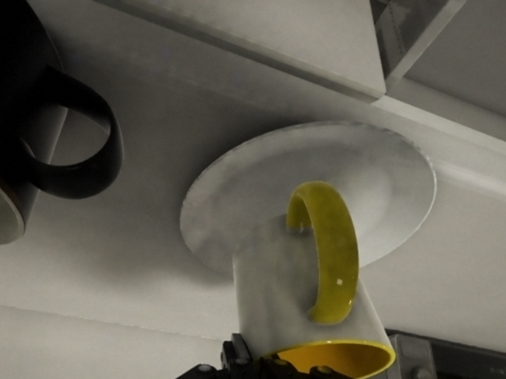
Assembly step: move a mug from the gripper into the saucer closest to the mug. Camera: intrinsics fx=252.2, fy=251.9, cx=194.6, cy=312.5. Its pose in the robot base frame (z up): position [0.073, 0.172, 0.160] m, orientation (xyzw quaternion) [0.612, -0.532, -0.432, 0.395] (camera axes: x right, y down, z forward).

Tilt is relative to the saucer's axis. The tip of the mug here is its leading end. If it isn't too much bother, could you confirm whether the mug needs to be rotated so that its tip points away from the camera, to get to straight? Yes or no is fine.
No
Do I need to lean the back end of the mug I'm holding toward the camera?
No.
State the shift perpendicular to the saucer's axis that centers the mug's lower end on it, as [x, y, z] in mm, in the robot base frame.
[-12.0, -8.3, 0.0]
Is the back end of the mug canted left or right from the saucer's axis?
Right
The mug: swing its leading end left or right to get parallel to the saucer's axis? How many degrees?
Right, 10°
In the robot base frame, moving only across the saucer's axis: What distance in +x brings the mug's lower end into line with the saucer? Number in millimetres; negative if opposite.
-12.0
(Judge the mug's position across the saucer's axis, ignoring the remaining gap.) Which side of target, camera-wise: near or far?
Near.
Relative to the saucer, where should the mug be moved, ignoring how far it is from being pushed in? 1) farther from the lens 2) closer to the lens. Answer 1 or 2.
1
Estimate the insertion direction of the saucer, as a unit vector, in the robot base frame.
[0.00, 0.00, -1.00]
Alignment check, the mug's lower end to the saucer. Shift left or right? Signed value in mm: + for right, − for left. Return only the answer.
3.1
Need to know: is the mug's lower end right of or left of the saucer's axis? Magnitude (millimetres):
Left, 3.1 mm
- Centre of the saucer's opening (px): (287, 234)
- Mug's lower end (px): (283, 254)
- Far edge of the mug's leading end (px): (285, 283)
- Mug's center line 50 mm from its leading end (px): (296, 307)
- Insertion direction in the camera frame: [0.11, -0.94, 0.31]
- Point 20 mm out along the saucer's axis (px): (287, 254)
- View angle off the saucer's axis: 54°
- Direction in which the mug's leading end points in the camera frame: [0.01, -0.85, 0.53]
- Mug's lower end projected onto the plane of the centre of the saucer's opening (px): (283, 224)
